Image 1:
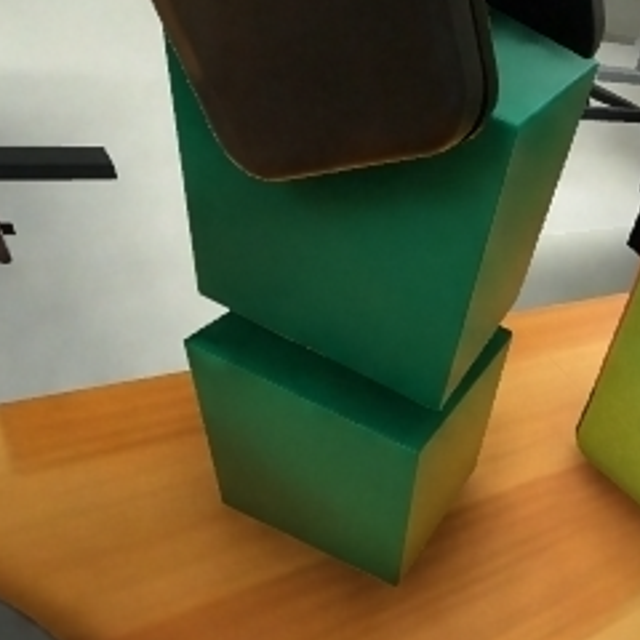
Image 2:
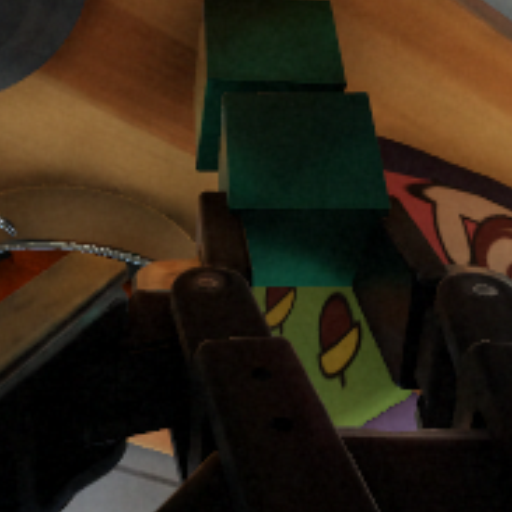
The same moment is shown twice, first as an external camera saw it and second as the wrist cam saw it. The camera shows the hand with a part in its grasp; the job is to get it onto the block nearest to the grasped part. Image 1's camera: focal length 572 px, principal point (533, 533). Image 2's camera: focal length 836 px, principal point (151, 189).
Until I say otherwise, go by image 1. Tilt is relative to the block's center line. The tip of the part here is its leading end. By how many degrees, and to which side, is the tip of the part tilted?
3.8° to the left
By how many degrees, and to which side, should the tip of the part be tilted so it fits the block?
3.8° to the right
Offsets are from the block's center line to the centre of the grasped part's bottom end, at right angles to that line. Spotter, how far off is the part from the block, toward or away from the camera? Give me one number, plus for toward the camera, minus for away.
-4 mm
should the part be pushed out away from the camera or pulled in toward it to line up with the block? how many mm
pulled in toward the camera, 4 mm
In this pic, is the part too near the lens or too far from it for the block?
Too far
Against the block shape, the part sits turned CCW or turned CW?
CCW
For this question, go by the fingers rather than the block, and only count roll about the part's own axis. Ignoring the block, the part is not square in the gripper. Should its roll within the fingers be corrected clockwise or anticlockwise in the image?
Clockwise
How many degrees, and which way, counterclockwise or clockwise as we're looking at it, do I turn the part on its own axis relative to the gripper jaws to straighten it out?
1.8 degrees clockwise
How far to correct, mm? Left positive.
1 mm
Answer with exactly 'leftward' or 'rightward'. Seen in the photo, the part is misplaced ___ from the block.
rightward
